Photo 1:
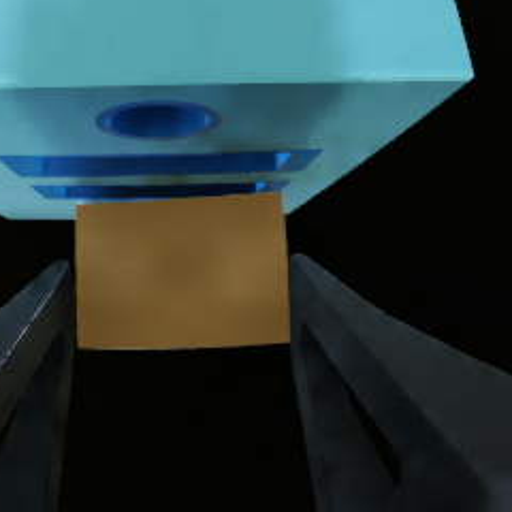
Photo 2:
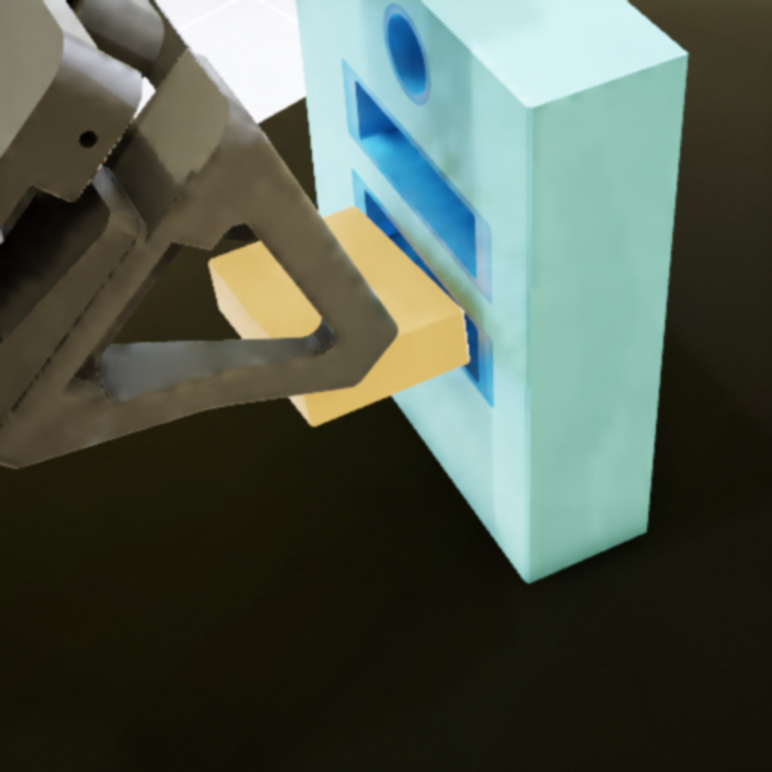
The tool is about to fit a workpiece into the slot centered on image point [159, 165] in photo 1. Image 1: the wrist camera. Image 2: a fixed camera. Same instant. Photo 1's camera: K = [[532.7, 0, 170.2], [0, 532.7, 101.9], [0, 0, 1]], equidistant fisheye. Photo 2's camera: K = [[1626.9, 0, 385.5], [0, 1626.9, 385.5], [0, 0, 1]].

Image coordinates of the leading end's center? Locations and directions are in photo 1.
[179, 202]
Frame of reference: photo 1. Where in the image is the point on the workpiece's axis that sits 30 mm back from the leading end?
[184, 328]
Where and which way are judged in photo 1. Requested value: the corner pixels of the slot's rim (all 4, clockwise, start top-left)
[26, 157], [292, 152], [276, 170], [43, 175]
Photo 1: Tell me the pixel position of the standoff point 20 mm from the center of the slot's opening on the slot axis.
[162, 266]
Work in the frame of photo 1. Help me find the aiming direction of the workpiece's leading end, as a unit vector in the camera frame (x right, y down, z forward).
[-0.04, -0.94, 0.34]
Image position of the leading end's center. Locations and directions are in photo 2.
[411, 280]
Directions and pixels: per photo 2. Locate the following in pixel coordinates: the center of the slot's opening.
[413, 176]
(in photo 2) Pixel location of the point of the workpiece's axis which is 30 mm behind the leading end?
[275, 333]
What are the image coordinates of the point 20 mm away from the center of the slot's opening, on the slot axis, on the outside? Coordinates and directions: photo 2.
[319, 209]
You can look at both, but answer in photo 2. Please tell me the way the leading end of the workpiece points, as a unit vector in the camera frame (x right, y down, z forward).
[0.89, -0.36, 0.28]
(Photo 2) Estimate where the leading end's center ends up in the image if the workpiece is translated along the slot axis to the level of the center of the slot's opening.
[428, 273]
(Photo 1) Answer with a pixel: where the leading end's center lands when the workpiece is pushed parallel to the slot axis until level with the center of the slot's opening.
[179, 186]
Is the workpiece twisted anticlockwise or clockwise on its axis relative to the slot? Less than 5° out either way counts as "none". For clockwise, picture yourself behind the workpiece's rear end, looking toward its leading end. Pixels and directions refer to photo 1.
anticlockwise
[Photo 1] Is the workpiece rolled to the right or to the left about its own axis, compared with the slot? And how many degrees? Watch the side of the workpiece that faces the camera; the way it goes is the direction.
left, 8.7°
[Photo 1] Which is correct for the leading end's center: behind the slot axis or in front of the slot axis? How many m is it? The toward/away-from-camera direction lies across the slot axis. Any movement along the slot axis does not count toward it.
behind, 0.022 m
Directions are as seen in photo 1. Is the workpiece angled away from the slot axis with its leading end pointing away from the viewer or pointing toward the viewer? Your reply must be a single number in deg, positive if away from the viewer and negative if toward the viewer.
-0.6
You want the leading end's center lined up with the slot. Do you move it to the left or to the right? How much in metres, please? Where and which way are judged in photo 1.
left, 0.004 m
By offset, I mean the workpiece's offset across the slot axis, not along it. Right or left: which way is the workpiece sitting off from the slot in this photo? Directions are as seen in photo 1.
right
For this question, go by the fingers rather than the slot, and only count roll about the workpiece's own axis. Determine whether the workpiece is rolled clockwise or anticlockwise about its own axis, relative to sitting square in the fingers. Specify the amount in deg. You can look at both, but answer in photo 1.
anticlockwise, 7.8°
